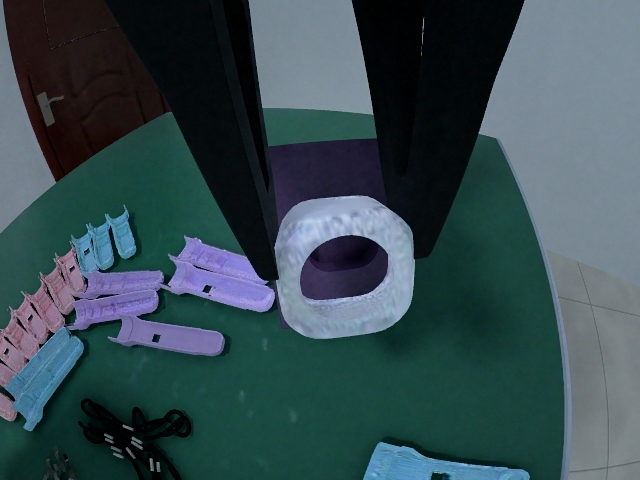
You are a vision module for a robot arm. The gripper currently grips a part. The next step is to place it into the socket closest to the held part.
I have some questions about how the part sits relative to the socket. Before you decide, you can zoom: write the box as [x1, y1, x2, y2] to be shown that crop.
[180, 90, 430, 340]
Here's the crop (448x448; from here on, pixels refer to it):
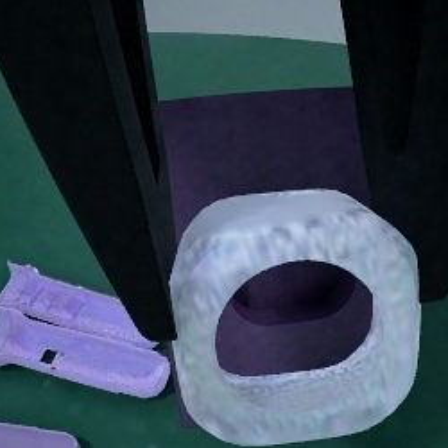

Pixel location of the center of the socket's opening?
(292, 261)

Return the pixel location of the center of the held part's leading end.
(283, 292)

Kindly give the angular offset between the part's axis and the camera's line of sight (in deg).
22

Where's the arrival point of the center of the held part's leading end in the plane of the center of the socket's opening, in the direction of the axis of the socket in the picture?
(245, 224)

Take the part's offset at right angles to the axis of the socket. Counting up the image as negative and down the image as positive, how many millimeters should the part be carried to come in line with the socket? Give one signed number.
+8 mm

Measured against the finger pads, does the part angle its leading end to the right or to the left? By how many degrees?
1° right

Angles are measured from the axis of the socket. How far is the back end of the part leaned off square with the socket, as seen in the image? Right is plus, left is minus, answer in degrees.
-4°

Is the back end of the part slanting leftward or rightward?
It slants leftward.
